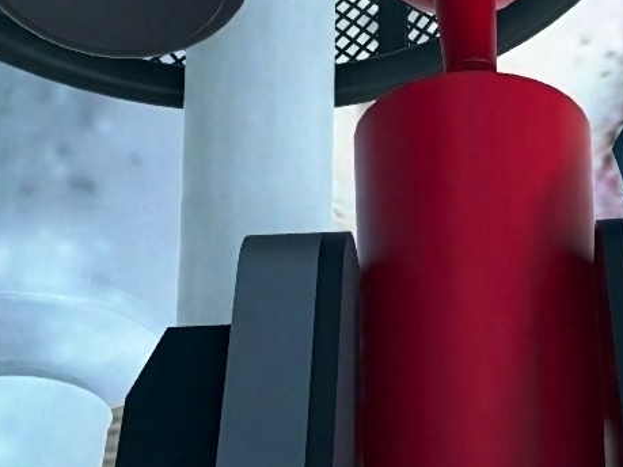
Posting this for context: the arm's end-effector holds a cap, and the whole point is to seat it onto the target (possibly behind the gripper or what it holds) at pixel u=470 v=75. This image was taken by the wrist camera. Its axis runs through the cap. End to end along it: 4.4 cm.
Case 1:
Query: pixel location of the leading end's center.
(472, 137)

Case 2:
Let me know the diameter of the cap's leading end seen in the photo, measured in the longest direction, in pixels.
237

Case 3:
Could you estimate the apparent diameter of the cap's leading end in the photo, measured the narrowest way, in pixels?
129

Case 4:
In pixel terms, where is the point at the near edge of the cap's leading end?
(470, 68)

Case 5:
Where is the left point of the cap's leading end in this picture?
(353, 141)

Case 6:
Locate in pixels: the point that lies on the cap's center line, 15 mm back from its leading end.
(479, 321)

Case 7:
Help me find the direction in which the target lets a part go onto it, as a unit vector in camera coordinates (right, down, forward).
[-0.04, -0.83, 0.56]

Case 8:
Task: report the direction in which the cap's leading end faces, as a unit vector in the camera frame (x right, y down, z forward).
[-0.04, -0.85, 0.52]

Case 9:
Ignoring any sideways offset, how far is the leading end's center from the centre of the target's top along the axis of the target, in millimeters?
5.7 mm

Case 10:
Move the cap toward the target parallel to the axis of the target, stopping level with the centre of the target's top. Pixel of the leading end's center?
(470, 77)

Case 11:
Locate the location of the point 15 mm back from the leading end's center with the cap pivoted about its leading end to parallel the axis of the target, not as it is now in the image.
(479, 316)

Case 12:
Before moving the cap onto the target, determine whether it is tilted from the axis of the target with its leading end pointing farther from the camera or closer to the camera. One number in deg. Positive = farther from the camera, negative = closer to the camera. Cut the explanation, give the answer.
-3

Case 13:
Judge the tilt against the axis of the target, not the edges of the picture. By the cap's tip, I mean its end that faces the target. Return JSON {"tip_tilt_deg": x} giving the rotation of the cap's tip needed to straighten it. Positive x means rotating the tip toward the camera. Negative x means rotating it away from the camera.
{"tip_tilt_deg": -3}

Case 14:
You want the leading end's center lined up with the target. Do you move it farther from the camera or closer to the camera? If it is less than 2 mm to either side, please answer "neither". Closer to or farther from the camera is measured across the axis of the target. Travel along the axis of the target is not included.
neither

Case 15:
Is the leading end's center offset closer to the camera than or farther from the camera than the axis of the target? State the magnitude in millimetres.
0.1 mm farther

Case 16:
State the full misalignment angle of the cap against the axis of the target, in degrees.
3
